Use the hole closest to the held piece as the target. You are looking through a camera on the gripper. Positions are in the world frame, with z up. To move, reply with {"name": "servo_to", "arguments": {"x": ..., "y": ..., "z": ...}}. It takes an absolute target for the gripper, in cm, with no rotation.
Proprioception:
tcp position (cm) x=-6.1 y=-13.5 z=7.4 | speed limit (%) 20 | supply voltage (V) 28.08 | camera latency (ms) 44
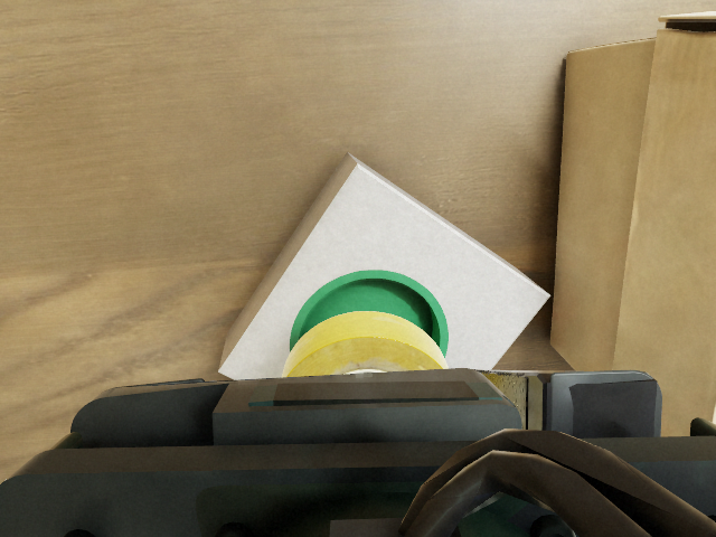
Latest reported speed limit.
20%

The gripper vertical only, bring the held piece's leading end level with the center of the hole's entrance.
{"name": "servo_to", "arguments": {"x": -6.1, "y": -13.5, "z": 3.9}}
